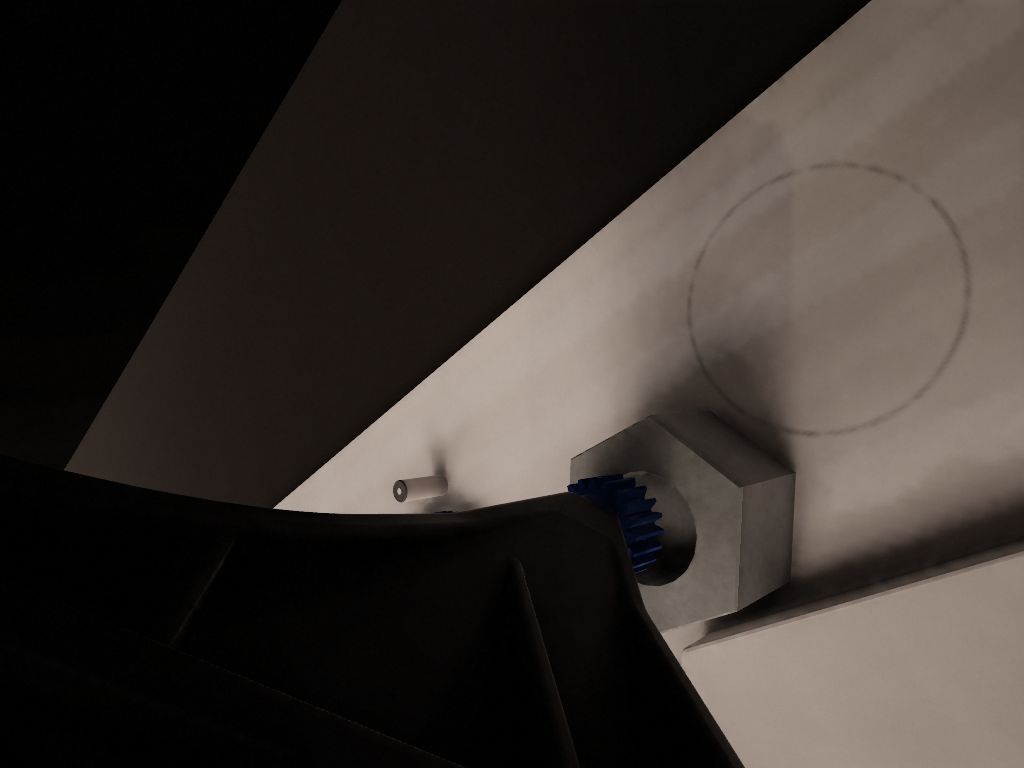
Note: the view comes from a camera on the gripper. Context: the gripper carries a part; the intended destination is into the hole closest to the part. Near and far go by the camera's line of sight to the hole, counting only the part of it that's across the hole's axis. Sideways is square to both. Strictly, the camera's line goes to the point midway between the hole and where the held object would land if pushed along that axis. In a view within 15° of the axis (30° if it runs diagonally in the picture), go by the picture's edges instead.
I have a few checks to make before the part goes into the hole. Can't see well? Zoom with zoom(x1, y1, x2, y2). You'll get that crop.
zoom(540, 440, 770, 670)
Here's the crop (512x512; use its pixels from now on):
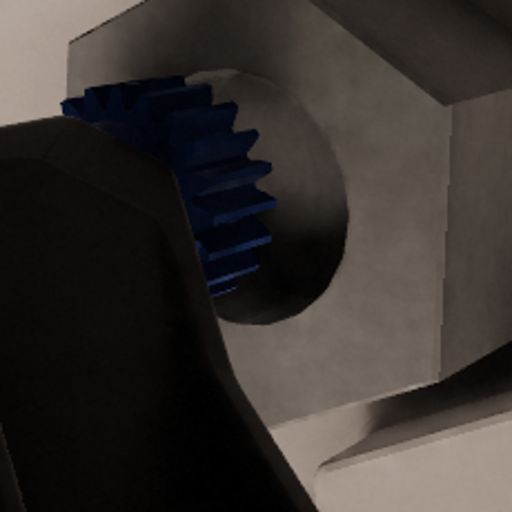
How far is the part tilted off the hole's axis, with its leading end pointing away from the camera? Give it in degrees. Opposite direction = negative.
0
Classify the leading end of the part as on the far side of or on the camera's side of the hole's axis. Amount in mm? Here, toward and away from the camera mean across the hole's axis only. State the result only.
2.7 mm to the far side
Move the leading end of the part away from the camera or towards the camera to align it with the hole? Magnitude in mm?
2.7 mm towards
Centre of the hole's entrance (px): [232, 196]
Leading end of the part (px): [180, 186]
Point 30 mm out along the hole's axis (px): [44, 252]
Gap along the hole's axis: 4.4 mm
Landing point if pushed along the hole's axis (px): [204, 179]
